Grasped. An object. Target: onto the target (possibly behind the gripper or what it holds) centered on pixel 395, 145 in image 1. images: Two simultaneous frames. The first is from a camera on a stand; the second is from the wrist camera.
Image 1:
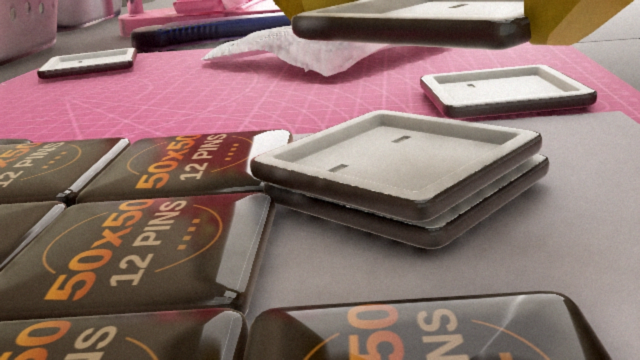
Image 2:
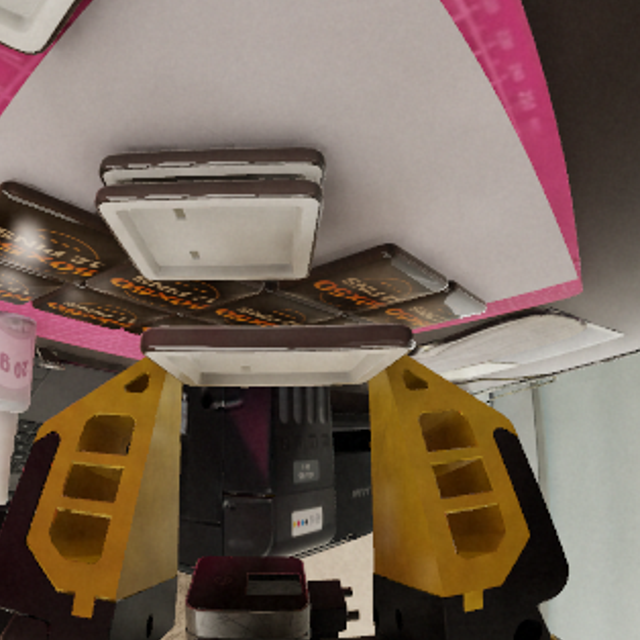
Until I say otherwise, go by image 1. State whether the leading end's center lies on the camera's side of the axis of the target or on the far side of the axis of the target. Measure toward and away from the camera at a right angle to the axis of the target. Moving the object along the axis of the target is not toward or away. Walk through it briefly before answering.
Image 1: leading end at (457, 30), target at (395, 145)
Image 2: leading end at (276, 345), target at (216, 247)
Let g be the gap along the axis, d the offset away from image 1's camera, and s the offset to the right in image 1
s ≈ 14.2 mm
In image 1 it looks 22.9 mm out along the axis: 0.95 g + 0.31 d - 0.02 s = 22.9
In image 2 it looks 14.0 mm across the axis (right is positive): -0.67 d + 0.74 s = 14.0
Solving: g = 26.1 mm, d = -5.2 mm
Final answer: Camera's side
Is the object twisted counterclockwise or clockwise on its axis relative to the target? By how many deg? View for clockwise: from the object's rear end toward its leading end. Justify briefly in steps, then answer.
Across its leading end, its midline runs from (369, 27) to (569, 34)
Matched to the target, that would run from (369, 27) to (569, 34)
So it's rolled about 0°
Final answer: 0 degrees
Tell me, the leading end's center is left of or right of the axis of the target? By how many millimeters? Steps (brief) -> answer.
Leading end at (457, 30), target at (395, 145)
Gap along the axis ≈ 26.0 mm
Pushed straight on, it lands at (459, 149)
Its miss has a component of 63.7 px right
Scale that way ≈ 4.49 px/mm
Offset = 63.7 / 4.49 = 14.2 mm
Final answer: 14.2 mm right
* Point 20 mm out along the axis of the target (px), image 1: (391, 58)
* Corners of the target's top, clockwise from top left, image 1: (240, 159), (377, 106), (550, 130), (423, 205)
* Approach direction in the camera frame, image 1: [0.09, 0.93, 0.35]
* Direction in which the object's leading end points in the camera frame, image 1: [0.09, 0.93, 0.35]
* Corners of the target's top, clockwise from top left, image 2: (87, 201), (327, 195), (310, 280), (144, 282)
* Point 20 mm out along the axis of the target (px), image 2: (214, 324)
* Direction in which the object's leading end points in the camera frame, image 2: [0.00, -0.91, 0.41]
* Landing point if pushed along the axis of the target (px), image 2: (274, 240)
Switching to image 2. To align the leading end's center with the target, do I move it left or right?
Left
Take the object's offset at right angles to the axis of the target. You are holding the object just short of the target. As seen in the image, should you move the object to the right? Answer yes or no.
No
